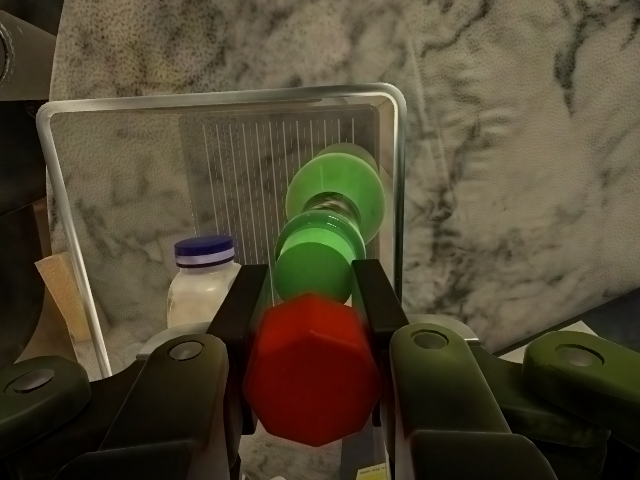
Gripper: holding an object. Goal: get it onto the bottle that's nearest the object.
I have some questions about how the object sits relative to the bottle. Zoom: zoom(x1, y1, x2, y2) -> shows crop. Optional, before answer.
zoom(190, 200, 470, 480)
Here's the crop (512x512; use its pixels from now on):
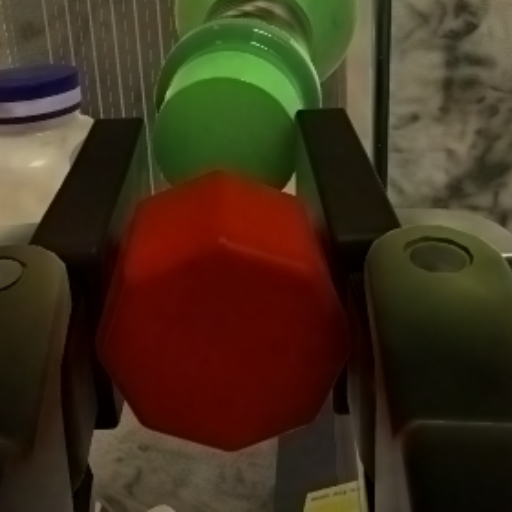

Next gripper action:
Swing the object's rear end 7 degrees to the left and 2 degrees further from the camera, pivoting on its leading end. Shift the object 3.8 mm to the left and 1.5 mm nearer to the camera. Then slide it straight on.
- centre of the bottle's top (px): (224, 146)
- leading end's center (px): (223, 272)
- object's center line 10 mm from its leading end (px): (223, 331)
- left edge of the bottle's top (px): (152, 127)
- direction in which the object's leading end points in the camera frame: [-0.02, -0.30, 0.95]
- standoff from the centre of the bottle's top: 28.2 mm
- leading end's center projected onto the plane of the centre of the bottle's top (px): (247, 162)
